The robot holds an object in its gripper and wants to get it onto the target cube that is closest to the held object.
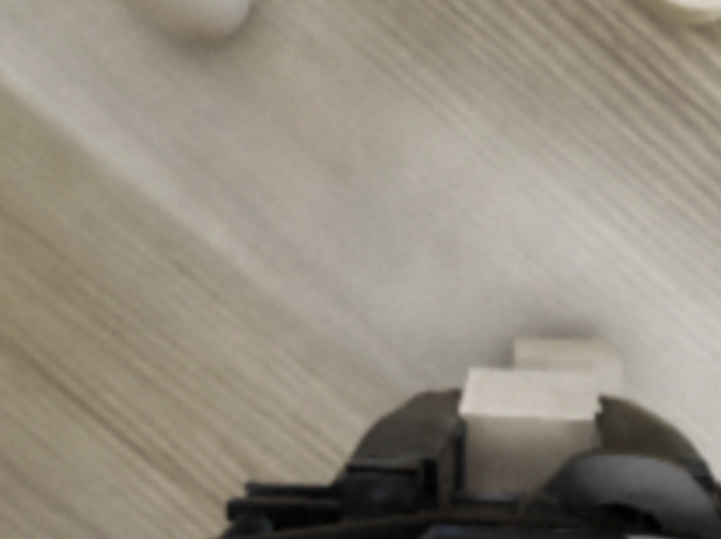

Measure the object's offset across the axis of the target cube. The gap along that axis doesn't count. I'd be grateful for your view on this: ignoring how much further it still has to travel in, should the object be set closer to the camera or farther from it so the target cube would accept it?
farther
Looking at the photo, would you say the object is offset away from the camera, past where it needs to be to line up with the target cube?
No
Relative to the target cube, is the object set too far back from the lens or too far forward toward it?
Too far forward toward the lens, 2.9 mm.
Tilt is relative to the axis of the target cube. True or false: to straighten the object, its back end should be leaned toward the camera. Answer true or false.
true
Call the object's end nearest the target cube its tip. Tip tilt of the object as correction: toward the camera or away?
As correction, the tip should be tilted 5° away from the camera.
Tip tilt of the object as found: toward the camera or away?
As found, the tip is tilted 5° toward the camera.
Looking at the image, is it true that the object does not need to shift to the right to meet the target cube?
No
